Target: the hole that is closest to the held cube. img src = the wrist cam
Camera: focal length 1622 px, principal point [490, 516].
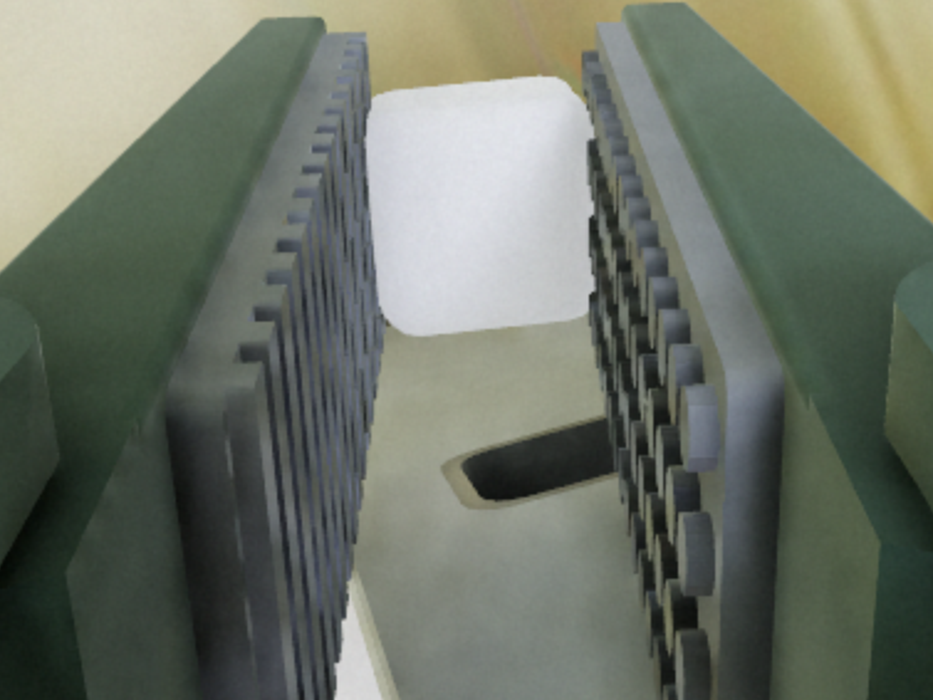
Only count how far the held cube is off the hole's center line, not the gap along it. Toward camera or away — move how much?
1.7 mm away from the camera.
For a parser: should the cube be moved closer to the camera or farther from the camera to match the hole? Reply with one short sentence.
It should be moved farther from the camera.
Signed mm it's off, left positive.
4.7 mm
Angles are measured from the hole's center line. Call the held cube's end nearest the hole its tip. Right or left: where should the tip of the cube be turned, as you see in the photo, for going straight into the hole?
right
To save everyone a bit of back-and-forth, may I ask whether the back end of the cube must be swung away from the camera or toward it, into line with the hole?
Away
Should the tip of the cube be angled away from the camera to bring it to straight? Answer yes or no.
no
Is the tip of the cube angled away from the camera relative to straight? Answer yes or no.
yes
